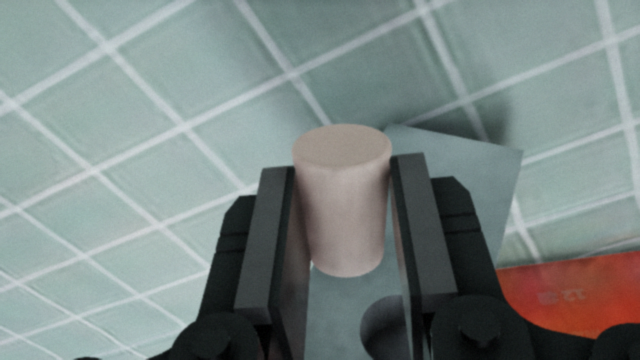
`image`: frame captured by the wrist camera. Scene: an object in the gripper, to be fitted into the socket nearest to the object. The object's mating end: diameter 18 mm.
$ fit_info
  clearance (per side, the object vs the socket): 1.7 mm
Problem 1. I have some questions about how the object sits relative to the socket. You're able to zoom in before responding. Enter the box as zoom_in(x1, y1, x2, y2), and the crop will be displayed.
zoom_in(200, 40, 520, 360)
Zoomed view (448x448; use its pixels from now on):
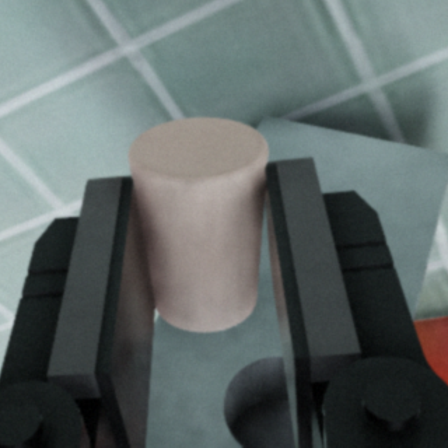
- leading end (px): (205, 300)
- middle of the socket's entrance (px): (282, 407)
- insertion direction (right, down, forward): [0.08, 0.70, 0.71]
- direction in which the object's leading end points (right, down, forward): [0.06, 0.86, 0.51]
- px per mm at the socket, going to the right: 5.5
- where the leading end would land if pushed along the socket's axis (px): (212, 403)
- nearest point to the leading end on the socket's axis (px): (288, 303)
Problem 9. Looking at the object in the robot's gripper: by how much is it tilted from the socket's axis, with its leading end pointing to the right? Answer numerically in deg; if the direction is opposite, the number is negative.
0
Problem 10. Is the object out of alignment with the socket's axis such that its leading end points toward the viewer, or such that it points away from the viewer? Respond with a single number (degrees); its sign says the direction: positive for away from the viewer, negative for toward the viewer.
-14
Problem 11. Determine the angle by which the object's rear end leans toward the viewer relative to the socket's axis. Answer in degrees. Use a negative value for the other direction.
-14
